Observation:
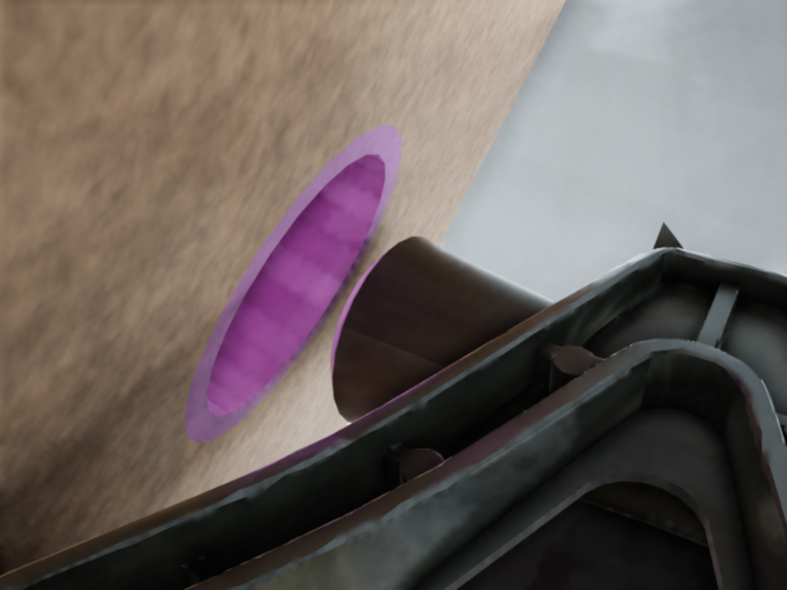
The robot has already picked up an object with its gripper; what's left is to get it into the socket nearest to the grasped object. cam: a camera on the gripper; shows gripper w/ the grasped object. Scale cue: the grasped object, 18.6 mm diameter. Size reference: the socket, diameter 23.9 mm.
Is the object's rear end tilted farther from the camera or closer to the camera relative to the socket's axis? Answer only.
Closer
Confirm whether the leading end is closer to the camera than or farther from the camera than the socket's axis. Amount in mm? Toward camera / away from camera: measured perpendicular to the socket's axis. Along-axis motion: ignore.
15.3 mm farther
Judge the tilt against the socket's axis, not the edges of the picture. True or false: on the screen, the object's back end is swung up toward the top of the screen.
True
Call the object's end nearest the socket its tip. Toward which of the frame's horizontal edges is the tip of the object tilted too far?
Toward the bottom edge
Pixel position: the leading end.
(373, 323)
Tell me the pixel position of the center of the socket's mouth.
(301, 287)
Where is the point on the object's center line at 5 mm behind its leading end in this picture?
(418, 342)
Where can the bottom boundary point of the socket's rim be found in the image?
(219, 416)
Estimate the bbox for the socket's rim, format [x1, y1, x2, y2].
[206, 154, 385, 415]
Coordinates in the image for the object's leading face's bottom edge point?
(335, 407)
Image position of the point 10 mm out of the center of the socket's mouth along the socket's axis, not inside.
(407, 354)
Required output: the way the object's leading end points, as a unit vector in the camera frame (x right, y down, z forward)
[-0.84, -0.32, 0.44]
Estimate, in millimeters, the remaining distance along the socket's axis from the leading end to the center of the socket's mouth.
3.9 mm
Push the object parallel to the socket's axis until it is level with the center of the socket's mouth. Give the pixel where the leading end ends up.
(339, 302)
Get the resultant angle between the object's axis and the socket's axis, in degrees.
20
